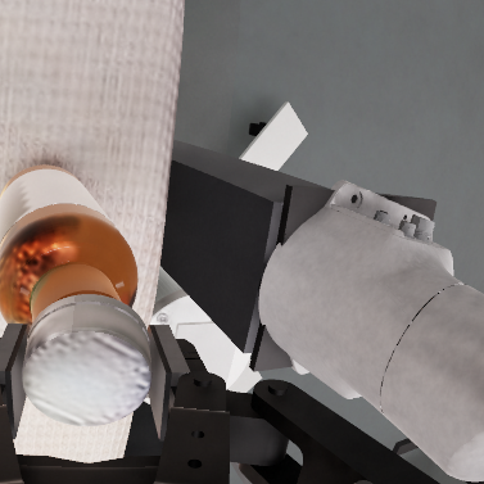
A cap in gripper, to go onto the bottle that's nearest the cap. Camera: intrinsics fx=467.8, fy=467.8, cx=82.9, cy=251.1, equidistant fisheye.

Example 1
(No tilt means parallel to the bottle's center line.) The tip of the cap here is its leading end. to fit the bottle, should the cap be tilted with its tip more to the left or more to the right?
left
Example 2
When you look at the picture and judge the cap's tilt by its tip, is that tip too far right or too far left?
The tip is too far right.
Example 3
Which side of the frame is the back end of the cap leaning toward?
Left
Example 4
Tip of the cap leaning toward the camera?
Yes
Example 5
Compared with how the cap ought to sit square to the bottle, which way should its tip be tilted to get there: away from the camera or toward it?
Away from the camera
